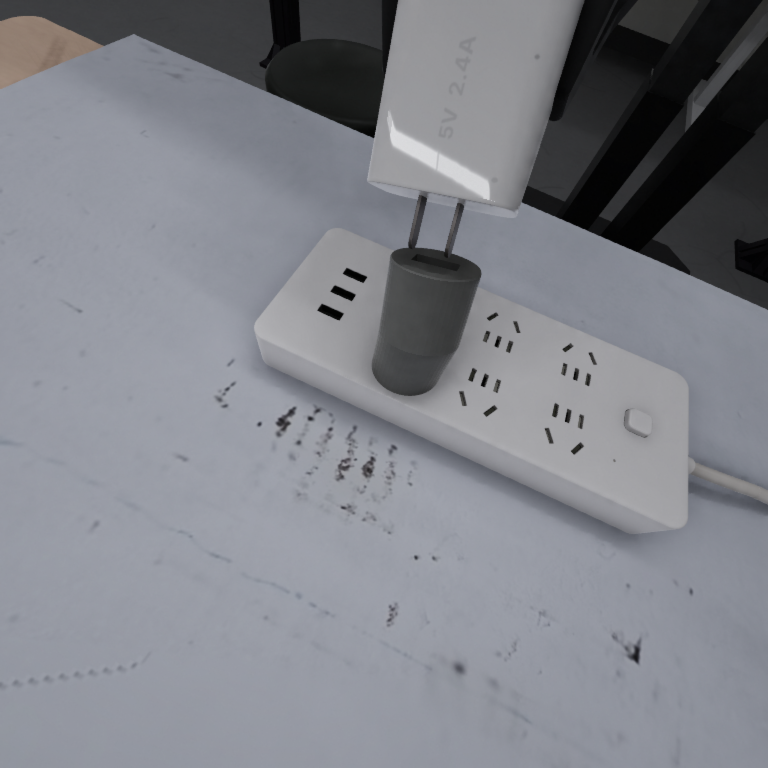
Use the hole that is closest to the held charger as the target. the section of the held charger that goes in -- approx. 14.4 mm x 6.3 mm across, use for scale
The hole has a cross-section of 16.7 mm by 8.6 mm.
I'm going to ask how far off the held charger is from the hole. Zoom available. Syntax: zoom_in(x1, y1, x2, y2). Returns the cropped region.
zoom_in(270, 70, 530, 330)
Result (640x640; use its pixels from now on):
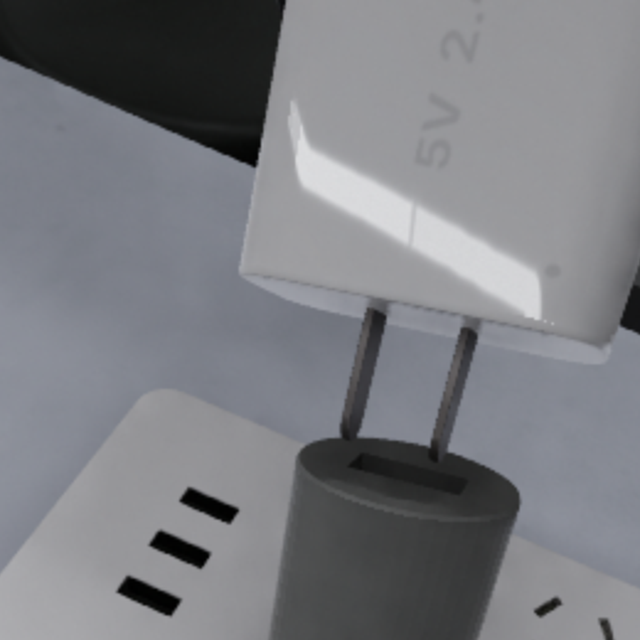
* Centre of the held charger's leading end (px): [390, 451]
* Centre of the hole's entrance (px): [409, 473]
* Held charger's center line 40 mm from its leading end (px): [474, 114]
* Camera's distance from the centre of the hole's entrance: 13.7 cm
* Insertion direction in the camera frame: [-0.14, 0.80, 0.59]
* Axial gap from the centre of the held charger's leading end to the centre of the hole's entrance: 3.3 mm
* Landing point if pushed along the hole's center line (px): [385, 474]
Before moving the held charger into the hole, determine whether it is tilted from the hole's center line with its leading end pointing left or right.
Left
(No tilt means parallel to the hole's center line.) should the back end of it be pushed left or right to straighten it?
left
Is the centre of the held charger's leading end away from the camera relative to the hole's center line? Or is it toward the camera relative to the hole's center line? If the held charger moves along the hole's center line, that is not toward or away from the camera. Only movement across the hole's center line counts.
Toward
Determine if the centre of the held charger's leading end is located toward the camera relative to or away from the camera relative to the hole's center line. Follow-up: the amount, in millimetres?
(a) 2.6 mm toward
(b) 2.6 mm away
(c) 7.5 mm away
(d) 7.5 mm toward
a
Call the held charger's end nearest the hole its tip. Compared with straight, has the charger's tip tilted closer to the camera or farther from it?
Closer to the camera.
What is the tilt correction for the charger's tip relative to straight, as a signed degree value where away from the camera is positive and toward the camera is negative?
+13°
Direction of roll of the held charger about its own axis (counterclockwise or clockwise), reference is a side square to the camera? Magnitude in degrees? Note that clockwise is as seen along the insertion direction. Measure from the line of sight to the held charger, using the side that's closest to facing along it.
Clockwise, 15°
